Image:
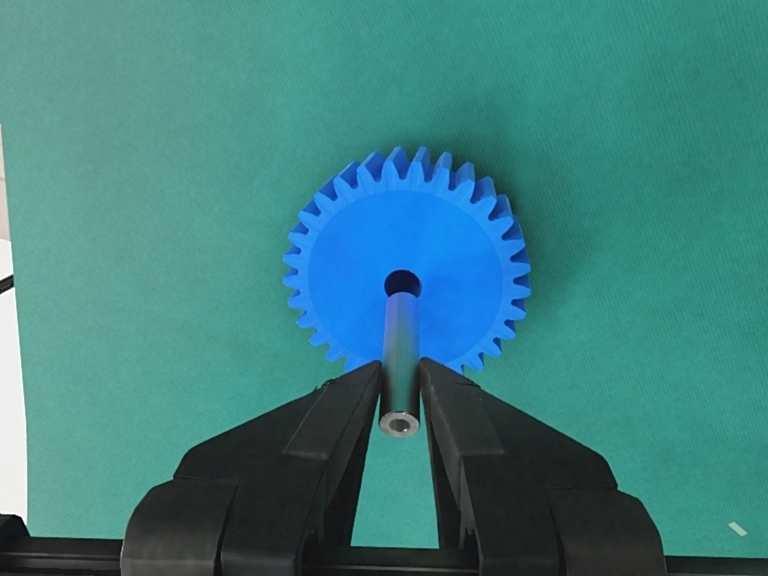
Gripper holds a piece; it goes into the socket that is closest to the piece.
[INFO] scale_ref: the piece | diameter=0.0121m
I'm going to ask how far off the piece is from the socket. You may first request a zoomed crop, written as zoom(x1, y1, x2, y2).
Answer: zoom(310, 230, 490, 410)
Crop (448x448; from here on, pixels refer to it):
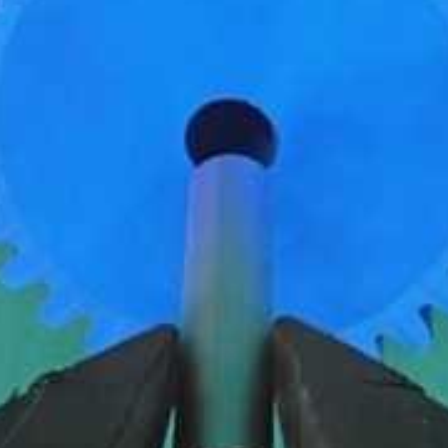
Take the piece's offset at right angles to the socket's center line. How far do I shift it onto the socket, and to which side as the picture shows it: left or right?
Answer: 1.7 mm to the left
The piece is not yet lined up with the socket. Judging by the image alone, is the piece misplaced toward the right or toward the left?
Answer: Toward the right
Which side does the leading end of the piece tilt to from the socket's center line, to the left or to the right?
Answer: left
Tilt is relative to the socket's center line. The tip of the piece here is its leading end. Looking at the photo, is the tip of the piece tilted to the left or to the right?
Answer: To the left.
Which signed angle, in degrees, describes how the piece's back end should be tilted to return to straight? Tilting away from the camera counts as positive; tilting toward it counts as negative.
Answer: -12.5°
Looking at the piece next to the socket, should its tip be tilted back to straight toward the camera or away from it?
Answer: Its tip should be tilted back away from the camera.
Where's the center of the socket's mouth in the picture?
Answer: (231, 141)
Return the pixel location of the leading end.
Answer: (231, 184)
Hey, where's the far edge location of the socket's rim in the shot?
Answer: (221, 179)
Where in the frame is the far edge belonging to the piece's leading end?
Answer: (222, 214)
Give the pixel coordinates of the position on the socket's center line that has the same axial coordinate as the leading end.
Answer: (220, 181)
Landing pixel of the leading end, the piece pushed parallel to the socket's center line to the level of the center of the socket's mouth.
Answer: (241, 144)
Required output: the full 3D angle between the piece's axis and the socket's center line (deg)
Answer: 14.9 deg
